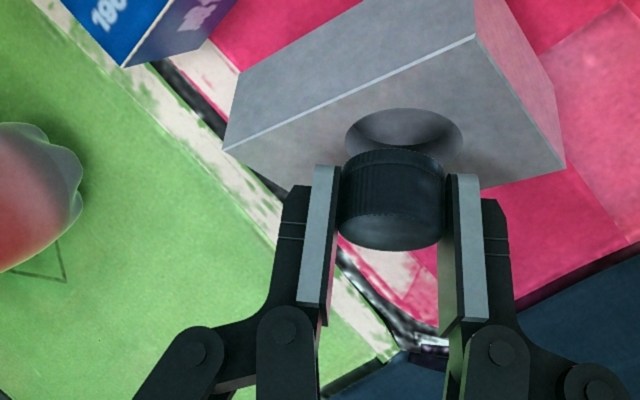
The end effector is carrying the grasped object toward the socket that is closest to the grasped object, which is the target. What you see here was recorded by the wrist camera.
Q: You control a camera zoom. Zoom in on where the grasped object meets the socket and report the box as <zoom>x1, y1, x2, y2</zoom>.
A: <zoom>270, 20, 540, 290</zoom>
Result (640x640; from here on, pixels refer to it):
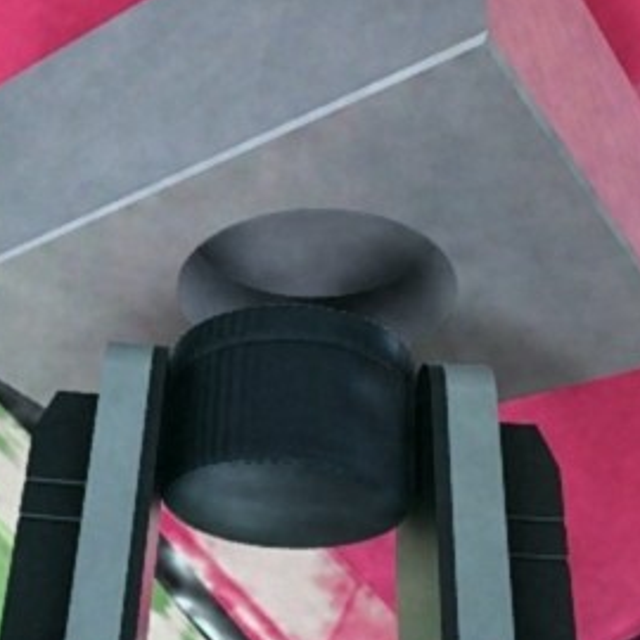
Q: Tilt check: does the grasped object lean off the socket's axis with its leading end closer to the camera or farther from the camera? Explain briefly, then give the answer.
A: Leading end at x=291, y=364
10 mm back along its center line: x=287, y=443
If it were straight, that would be at x=288, y=441
The difference has a component of 2.2 px farther from the camera
At about 4.12 px/mm, that's 2.2 / 4.12 = 0.5 mm
Its tail end leans asin(0.5 / 10) = 3° that way, so its leading end points closer to the camera
Answer: Closer
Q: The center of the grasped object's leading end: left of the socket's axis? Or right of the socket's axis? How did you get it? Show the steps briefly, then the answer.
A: Leading end at x=291, y=364, socket at x=314, y=296
Gap along the axis ≈ 8.1 mm
Pushed straight in, it lands at x=293, y=306
Its miss has a component of 21.0 px left
Scale that way ≈ 8.58 px/mm
Offset = 21.0 / 8.58 = 2.4 mm
Answer: Left
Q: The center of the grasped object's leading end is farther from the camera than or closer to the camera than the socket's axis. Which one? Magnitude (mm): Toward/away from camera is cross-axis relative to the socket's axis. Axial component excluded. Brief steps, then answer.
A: Leading end at x=291, y=364, socket at x=314, y=296
Gap along the axis ≈ 8.1 mm
Pushed straight in, it lands at x=293, y=306
Its miss has a component of 10.1 px farther from the camera
Scale that way ≈ 4.82 px/mm
Offset = 10.1 / 4.82 = 2.1 mm
Answer: Farther, 2.1 mm
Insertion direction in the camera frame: [0.10, -0.88, 0.46]
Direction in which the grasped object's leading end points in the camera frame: [0.10, -0.90, 0.42]
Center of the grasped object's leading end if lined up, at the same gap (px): x=313, y=355
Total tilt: 3°
